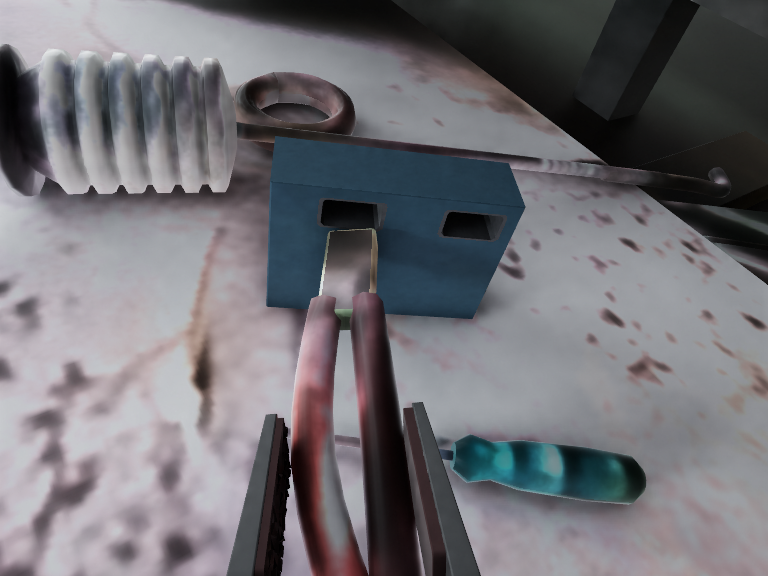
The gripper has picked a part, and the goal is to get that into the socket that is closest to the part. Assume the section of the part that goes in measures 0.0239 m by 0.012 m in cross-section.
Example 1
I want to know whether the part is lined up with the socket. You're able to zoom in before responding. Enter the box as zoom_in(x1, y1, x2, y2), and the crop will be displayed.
zoom_in(220, 140, 480, 400)
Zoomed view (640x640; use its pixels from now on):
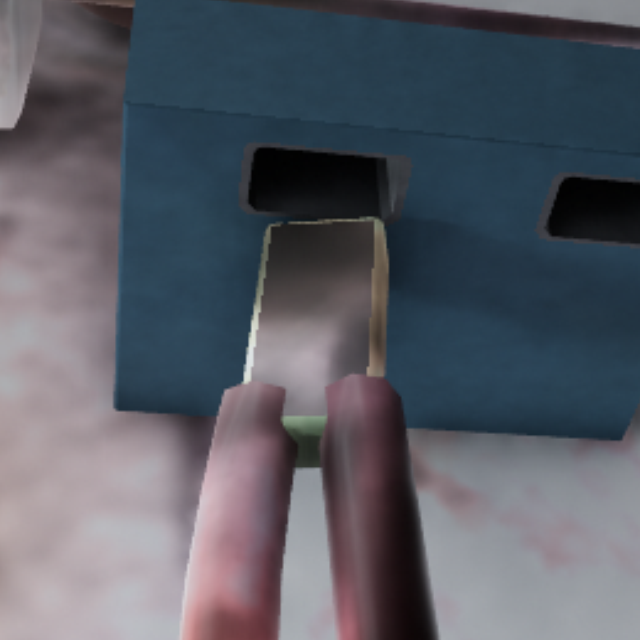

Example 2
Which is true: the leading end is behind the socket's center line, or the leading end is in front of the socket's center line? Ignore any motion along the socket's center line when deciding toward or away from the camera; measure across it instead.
Behind

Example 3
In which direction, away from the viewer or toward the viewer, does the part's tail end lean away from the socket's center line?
Toward

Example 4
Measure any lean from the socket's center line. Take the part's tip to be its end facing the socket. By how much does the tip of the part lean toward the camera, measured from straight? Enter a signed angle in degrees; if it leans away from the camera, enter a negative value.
-5°

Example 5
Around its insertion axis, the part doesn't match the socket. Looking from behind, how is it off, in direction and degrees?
Counter-clockwise by 15°

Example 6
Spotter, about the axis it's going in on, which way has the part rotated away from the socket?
Counterclockwise

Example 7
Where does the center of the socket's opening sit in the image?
(324, 185)

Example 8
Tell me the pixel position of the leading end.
(323, 241)

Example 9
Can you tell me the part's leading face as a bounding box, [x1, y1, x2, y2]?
[266, 214, 379, 269]

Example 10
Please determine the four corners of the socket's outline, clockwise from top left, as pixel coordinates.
(254, 145), (404, 160), (390, 222), (246, 209)

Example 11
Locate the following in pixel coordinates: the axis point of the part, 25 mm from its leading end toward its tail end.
(326, 330)

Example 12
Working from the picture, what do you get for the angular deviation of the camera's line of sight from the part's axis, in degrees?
38

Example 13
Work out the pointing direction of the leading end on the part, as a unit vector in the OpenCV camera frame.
[-0.06, -0.69, 0.72]

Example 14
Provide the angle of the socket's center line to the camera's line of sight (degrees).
40

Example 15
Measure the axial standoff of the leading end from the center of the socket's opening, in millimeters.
2.7

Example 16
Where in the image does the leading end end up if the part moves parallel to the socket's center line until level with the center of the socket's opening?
(323, 231)
